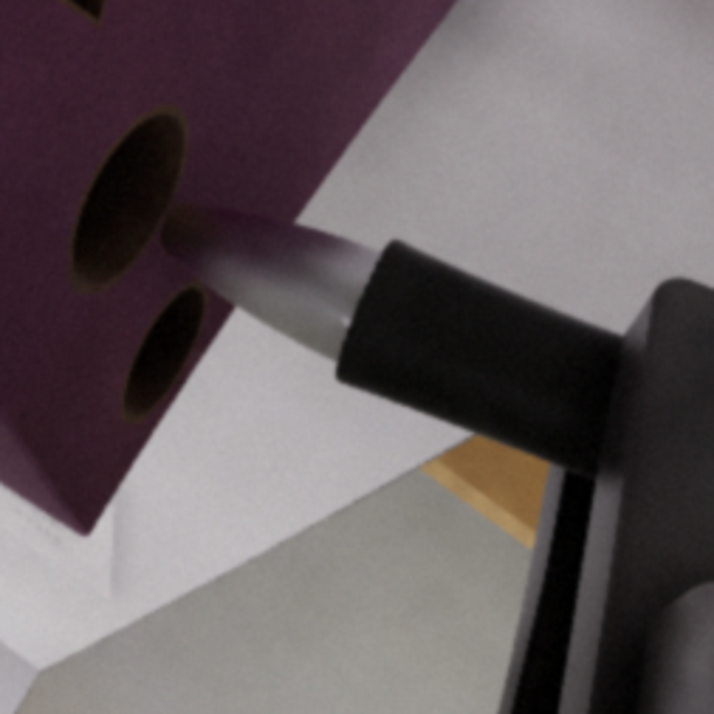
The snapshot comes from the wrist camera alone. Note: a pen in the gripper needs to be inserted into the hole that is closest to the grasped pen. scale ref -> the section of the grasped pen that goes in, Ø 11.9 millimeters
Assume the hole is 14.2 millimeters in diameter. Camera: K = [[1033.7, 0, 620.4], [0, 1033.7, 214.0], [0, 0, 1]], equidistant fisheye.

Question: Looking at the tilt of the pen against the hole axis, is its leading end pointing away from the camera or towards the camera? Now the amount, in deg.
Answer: towards, 5°
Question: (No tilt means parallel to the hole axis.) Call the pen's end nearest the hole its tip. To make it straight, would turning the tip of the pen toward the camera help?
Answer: No
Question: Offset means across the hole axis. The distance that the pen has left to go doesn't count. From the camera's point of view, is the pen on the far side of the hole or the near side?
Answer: The far side
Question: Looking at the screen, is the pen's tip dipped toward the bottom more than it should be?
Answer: Yes
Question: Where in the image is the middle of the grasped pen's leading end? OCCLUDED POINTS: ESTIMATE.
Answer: (169, 223)
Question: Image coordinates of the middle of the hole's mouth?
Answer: (130, 200)
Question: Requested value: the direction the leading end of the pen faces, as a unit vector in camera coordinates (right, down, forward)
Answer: [-0.92, -0.38, -0.11]
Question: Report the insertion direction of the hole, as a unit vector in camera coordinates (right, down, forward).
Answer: [-0.90, -0.44, -0.01]
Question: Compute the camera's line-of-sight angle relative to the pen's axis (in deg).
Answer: 73°
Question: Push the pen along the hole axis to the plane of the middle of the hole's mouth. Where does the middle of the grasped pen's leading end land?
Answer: (151, 213)
